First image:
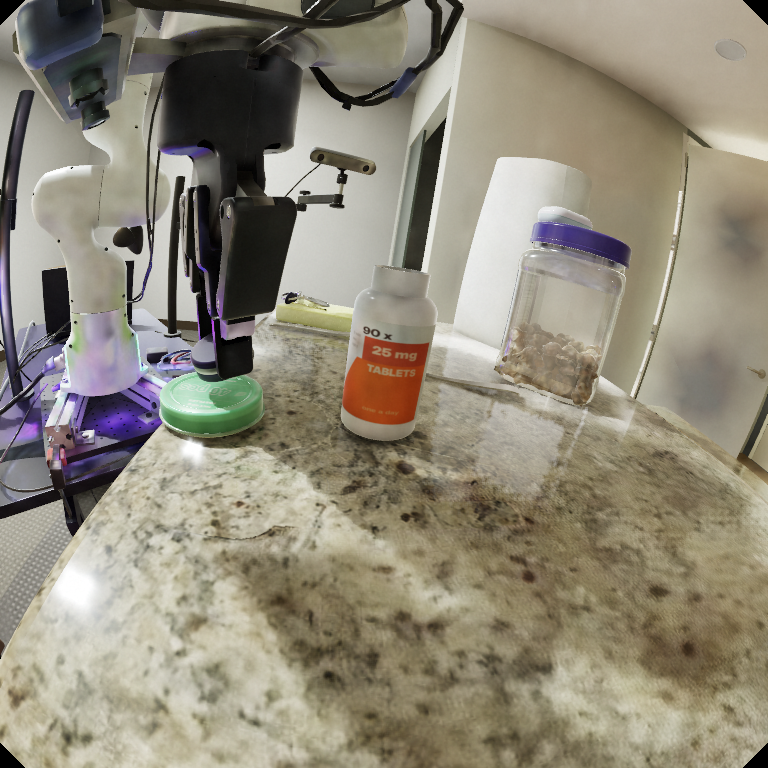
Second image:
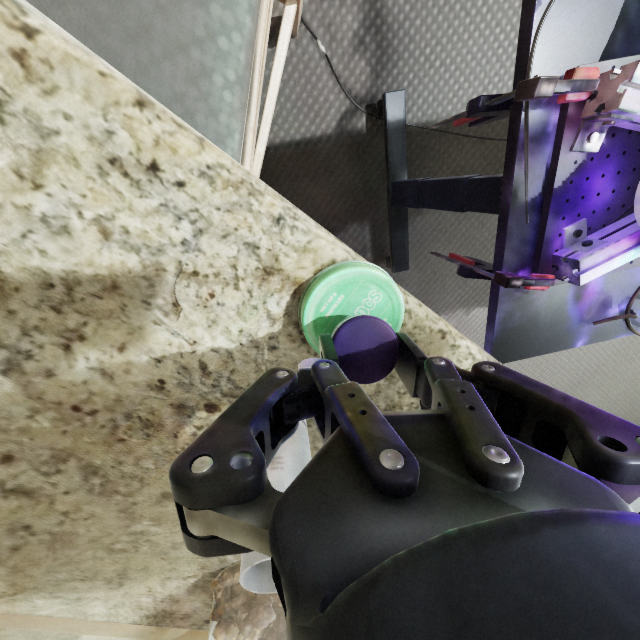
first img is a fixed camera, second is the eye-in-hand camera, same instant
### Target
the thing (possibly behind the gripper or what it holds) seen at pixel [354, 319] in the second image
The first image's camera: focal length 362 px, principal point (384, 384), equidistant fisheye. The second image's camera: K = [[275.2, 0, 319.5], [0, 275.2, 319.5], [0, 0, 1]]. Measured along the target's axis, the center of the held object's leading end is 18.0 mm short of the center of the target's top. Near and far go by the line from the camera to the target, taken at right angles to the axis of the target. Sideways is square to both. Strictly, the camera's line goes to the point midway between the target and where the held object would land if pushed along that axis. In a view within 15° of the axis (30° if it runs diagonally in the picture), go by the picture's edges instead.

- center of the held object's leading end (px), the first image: (225, 362)
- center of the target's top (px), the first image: (211, 390)
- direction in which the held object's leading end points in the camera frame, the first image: [0.08, 0.76, 0.64]
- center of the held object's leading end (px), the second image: (360, 346)
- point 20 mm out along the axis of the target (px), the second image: (363, 333)
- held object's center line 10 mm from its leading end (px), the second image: (364, 349)
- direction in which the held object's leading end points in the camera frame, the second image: [-0.05, -0.06, 1.00]
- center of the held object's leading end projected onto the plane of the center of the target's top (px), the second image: (353, 333)
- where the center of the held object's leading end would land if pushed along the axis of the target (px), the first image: (225, 388)
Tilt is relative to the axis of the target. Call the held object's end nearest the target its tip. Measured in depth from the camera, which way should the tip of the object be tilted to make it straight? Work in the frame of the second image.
Toward the camera
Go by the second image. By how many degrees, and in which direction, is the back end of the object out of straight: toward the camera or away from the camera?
22°, toward the camera
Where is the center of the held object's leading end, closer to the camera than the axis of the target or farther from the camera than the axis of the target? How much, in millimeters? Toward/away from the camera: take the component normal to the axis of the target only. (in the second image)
farther, 9 mm
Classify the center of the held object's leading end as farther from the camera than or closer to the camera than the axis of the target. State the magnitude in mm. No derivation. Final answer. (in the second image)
farther, 9 mm
